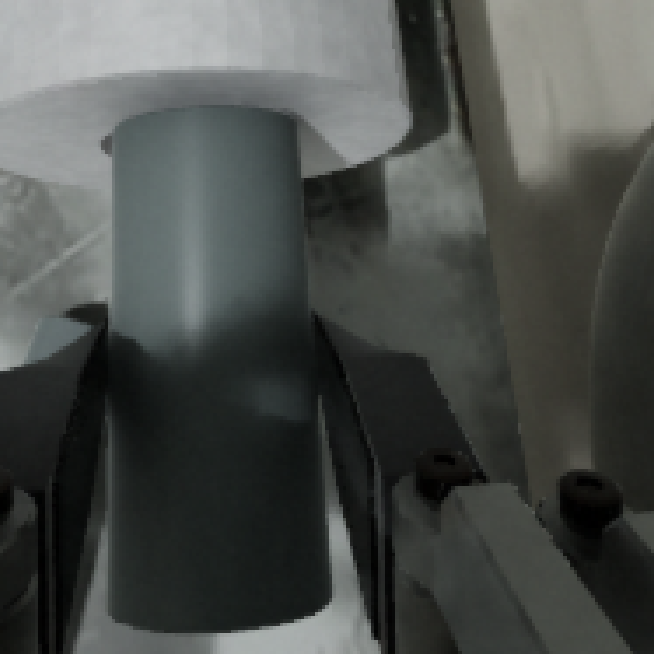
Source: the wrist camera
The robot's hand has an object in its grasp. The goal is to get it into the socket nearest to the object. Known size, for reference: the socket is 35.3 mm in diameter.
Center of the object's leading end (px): (205, 127)
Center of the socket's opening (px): (192, 144)
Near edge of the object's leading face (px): (205, 105)
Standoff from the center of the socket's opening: 1.3 mm
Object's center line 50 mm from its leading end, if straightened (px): (214, 457)
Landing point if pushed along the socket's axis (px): (205, 120)

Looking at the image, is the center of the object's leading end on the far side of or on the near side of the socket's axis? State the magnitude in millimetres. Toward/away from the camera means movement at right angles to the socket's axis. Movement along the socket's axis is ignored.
Hard to tell from this view: somewhere between 25.0 mm to the near side and 13.0 mm to the near side. A closer look or another angle would help.

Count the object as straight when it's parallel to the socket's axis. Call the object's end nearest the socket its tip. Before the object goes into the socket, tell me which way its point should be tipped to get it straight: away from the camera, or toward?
Away

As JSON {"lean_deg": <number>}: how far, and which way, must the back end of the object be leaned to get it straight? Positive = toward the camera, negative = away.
{"lean_deg": 3}
